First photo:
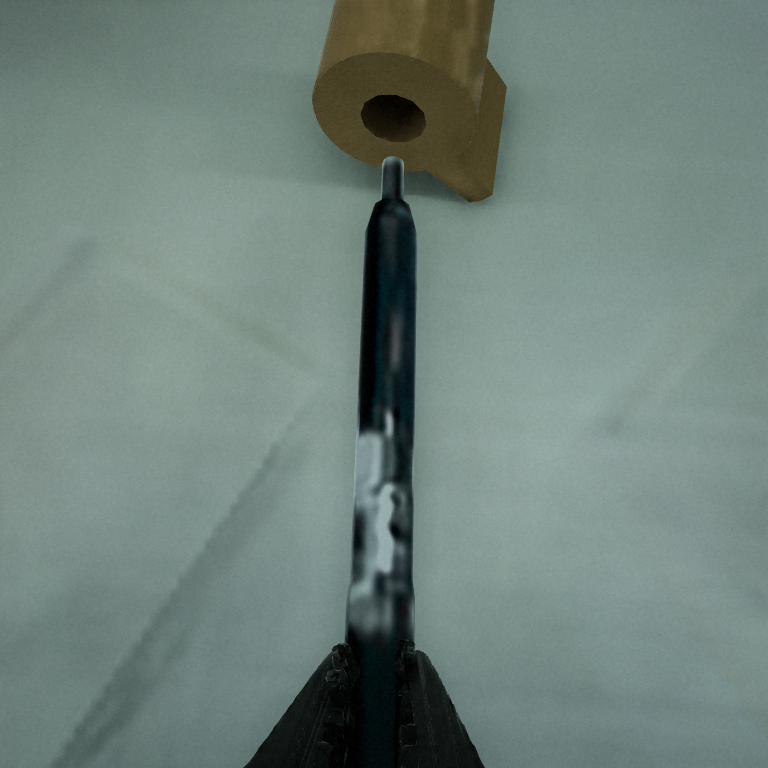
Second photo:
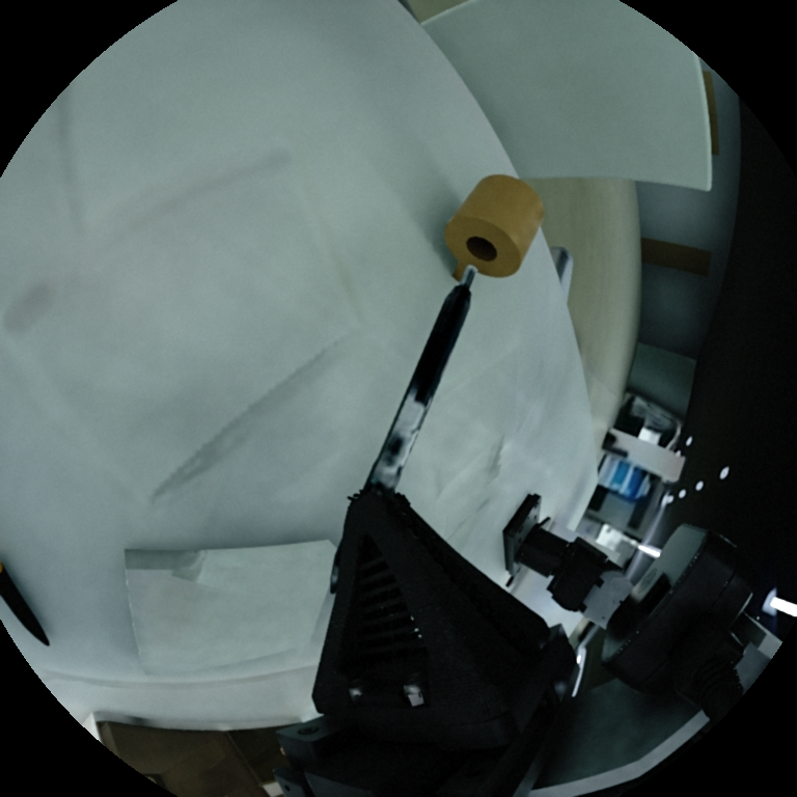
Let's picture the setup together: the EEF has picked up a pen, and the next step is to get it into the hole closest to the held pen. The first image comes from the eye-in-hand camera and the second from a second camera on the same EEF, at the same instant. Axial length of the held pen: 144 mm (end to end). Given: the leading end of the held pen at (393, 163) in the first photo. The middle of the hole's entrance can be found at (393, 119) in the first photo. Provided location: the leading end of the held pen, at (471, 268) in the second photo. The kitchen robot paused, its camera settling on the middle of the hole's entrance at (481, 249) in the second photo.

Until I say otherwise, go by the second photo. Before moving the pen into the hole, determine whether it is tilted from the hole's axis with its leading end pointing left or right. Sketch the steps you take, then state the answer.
Leading end at (471, 268)
50 mm back along its center line: (426, 378)
If it were straight, that would be at (411, 369)
The difference has a component of 18.1 px right
At about 2.76 px/mm, that's 18.1 / 2.76 = 6.6 mm
Its back end leans asin(6.6 / 50) = 8° that way, so its leading end points left
So: Left
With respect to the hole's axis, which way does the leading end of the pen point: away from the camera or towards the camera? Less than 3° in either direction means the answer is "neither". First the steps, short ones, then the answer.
If it were straight, the pen would be seen about 55° from end-on
It's seen about 59° from end-on
Its back end leans 59 - 55 = 4° away from the camera, so its leading end points towards the camera
So: Towards
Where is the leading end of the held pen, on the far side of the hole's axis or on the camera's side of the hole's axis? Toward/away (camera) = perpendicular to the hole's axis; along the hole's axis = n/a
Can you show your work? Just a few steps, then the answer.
The second photo: leading end at (471, 268), hole at (481, 249)
The first photo: leading end at (393, 163), hole at (393, 119)
Let g be the gap along the axis, d the offset away from the second photo's camera, and s the offset to the right in the second photo
s ≈ 0.6 mm
In the second photo it looks 9.1 mm out along the axis: 0.78 g + 0.63 d = 9.1
In the first photo it looks 1.7 mm across the axis (right is positive): 0.81 d + 0.59 s = 1.7
Solving: g = 10.3 mm, d = 1.7 mm
So: Far side
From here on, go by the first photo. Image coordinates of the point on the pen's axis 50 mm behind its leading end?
(386, 387)
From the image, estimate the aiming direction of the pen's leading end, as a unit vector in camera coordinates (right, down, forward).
[0.03, -0.95, 0.33]
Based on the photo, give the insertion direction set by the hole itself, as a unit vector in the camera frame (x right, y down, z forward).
[0.16, -0.95, 0.27]
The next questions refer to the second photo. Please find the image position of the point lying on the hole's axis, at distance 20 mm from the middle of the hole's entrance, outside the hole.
(461, 282)
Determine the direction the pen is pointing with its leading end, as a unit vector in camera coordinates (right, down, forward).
[0.39, -0.92, 0.07]
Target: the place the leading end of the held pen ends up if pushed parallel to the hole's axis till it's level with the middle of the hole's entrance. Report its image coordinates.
(481, 252)
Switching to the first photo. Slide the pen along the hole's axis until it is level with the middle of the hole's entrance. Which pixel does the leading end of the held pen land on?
(400, 122)
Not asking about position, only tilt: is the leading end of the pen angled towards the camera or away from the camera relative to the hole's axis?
Away
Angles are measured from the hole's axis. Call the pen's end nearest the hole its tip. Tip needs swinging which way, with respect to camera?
Toward the camera.
